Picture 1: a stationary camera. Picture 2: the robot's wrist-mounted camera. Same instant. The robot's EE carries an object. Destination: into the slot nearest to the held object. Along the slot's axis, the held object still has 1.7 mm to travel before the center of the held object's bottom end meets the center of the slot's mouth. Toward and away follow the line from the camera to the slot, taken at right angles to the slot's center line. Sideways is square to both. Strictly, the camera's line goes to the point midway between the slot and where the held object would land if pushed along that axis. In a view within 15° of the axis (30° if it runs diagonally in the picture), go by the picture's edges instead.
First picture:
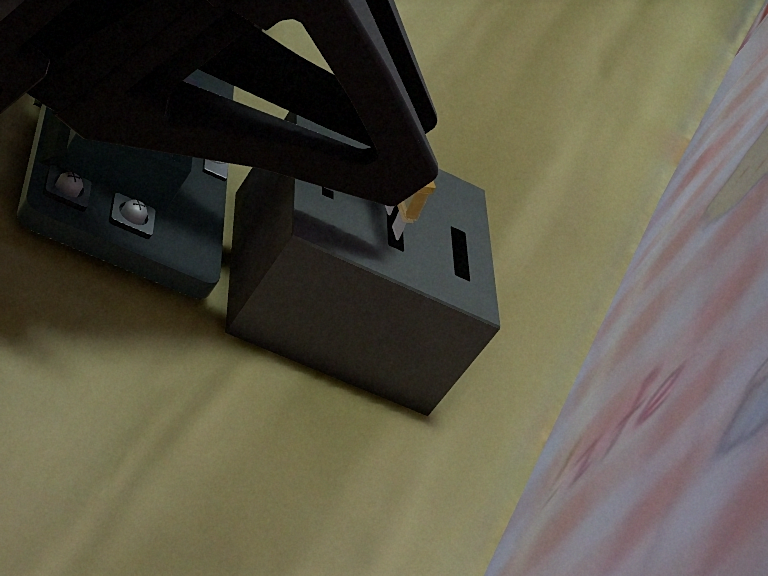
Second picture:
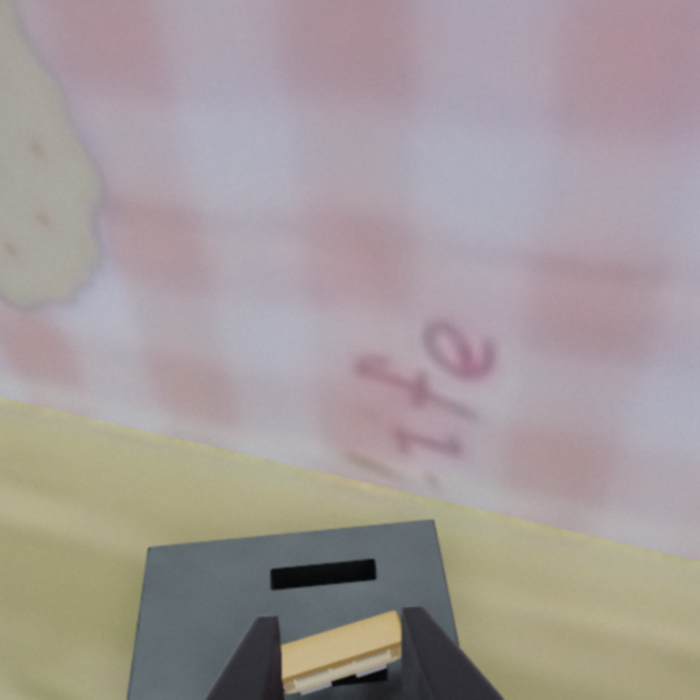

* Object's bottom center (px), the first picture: (391,221)
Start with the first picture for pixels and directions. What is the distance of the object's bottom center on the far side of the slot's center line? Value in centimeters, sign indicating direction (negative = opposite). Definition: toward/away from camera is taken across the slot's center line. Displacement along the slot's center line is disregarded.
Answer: -0.29
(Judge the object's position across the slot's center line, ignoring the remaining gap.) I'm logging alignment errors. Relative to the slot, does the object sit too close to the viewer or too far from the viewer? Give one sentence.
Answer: It sits too close to the viewer.
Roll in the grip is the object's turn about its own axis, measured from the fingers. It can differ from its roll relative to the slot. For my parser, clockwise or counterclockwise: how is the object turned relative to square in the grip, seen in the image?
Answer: counterclockwise
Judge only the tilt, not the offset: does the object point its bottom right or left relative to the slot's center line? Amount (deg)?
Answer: Right, 10 deg
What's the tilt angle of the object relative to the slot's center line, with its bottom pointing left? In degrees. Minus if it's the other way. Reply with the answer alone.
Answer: -10
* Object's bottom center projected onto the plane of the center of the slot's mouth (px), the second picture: (344,684)
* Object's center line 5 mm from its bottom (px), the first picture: (398,204)
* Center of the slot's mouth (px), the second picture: (329,673)
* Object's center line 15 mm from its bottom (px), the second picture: (339,650)
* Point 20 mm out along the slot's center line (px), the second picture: (320,607)
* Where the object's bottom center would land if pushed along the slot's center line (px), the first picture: (387,225)
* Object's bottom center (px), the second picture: (344,679)
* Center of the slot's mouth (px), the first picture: (395,223)
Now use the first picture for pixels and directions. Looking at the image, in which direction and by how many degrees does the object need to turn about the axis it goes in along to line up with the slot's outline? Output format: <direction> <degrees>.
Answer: clockwise 11
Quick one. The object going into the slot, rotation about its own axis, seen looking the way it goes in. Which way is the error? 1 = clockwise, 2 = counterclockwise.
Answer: 2
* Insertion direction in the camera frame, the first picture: [-0.51, 0.67, 0.54]
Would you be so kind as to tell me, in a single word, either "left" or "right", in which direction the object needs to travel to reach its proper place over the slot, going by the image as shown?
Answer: right
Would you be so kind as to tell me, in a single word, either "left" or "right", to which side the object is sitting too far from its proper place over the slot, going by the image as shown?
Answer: left
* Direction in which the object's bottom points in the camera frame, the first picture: [-0.34, 0.73, 0.59]
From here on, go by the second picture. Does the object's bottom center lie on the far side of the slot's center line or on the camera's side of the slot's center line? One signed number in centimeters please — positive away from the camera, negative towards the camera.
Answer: -0.23
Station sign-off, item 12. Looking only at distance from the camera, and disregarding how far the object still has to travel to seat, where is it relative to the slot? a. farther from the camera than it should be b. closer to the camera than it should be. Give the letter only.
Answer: b
